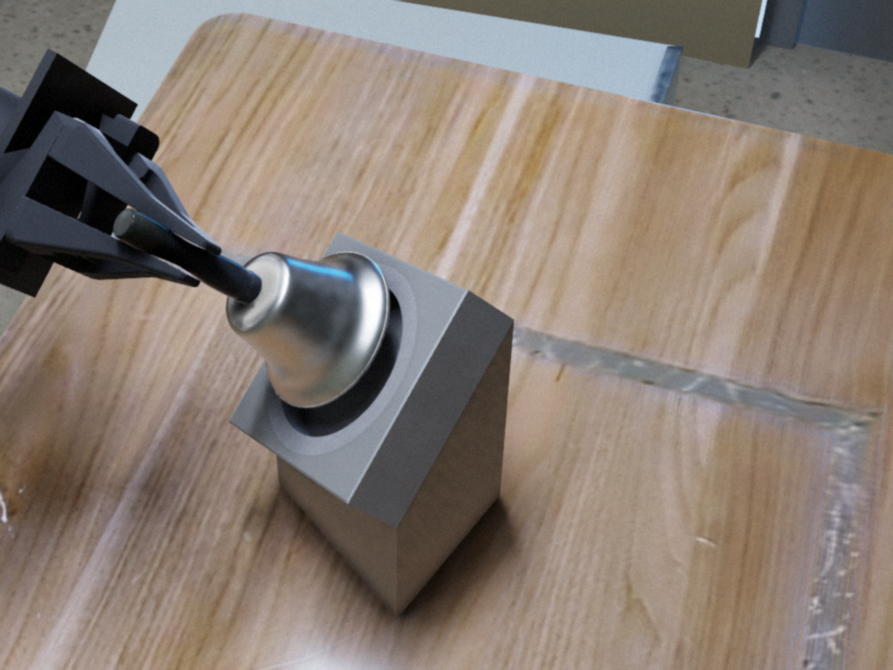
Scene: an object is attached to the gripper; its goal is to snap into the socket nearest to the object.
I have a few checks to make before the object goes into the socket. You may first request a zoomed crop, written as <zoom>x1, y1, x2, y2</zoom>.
<zoom>110, 130, 590, 610</zoom>
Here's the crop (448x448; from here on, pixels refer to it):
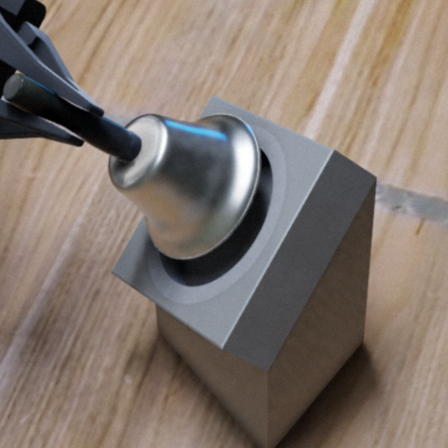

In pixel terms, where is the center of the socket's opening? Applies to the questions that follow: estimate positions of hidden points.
[214, 212]

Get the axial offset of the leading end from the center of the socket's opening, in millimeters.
6.7 mm

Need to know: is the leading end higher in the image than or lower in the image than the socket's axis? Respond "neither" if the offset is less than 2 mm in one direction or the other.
Higher

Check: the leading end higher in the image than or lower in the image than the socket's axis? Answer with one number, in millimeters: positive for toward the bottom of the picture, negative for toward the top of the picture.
-8.4

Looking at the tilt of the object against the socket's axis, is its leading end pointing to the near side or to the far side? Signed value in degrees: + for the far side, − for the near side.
5

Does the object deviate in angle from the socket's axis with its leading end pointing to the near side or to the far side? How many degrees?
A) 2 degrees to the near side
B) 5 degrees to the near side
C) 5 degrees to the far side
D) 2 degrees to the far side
C

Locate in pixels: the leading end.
[203, 186]

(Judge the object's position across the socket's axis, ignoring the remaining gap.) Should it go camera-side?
Yes.

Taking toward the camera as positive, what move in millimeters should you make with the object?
10.0 mm

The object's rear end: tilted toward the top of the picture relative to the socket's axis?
No

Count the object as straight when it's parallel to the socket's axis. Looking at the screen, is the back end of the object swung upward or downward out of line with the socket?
downward

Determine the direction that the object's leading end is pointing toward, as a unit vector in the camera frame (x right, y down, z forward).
[0.63, 0.36, 0.69]

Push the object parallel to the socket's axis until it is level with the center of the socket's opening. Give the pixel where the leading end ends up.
[212, 192]
